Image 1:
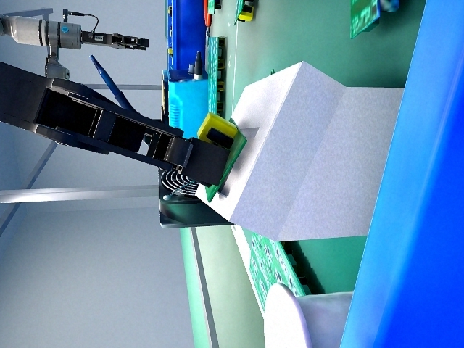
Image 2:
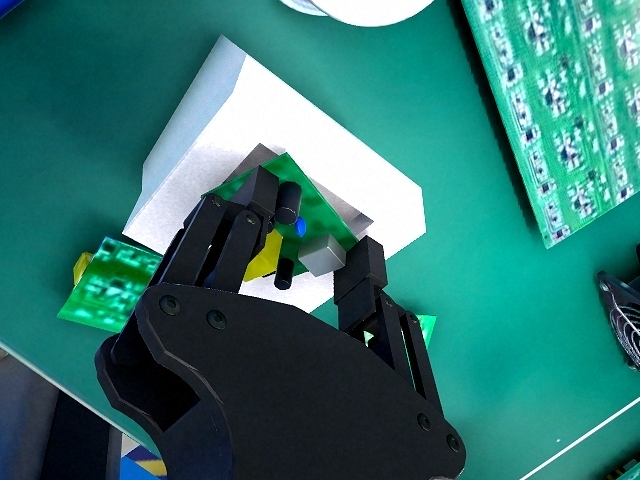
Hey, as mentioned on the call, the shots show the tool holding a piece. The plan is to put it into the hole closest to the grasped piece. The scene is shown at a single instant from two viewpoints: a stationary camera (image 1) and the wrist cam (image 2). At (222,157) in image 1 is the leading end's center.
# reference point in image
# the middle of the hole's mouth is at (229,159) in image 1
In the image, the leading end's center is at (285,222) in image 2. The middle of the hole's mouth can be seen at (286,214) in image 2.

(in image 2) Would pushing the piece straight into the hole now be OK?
No. Twist the piece 17° counterclockwise, as seen from its back end. Then push it straight in.
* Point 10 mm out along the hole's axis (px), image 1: (213,151)
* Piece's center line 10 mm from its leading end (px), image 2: (281,242)
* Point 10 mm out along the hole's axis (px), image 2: (283,234)
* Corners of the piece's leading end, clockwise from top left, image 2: (200,194), (287,151), (365,247), (284,277)
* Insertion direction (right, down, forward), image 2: [0.07, -0.71, 0.70]
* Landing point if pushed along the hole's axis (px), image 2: (286,213)
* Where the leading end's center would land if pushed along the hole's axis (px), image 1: (229,160)
